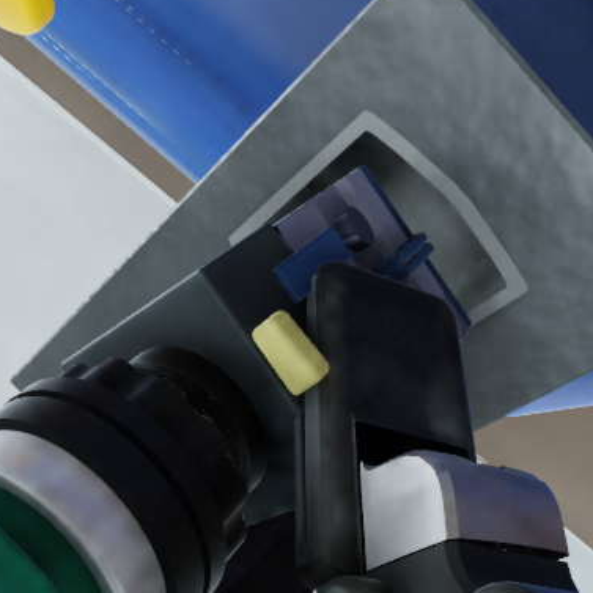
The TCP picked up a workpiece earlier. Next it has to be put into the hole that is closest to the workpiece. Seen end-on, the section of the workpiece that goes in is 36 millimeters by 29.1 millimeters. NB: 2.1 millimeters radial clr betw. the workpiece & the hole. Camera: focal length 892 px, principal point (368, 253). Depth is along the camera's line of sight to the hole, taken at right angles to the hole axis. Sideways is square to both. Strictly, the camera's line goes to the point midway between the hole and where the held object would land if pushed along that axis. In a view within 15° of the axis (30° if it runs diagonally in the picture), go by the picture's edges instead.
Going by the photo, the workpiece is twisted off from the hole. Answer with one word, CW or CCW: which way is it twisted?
CW
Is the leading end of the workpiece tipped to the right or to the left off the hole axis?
right
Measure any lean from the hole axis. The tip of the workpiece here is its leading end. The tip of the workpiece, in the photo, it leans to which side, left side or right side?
right
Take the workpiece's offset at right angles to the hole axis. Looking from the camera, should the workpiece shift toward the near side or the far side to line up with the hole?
Far side
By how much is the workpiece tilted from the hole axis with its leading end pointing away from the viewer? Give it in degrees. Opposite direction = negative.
1.3
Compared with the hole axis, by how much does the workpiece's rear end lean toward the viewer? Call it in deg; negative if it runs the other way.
1.3
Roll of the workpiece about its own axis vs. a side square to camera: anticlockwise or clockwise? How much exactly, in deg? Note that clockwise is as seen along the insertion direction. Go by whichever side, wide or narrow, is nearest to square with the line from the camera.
9.7 degrees clockwise
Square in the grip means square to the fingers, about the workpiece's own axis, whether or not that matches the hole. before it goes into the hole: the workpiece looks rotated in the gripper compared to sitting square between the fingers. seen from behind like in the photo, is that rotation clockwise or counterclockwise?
clockwise
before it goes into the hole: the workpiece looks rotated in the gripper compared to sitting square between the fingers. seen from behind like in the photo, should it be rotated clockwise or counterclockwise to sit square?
counterclockwise
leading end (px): (349, 283)
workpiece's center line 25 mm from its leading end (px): (258, 365)
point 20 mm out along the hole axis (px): (315, 327)
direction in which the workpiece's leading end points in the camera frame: [0.46, -0.40, 0.79]
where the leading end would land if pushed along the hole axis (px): (381, 243)
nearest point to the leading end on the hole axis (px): (335, 303)
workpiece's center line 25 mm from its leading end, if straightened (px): (270, 380)
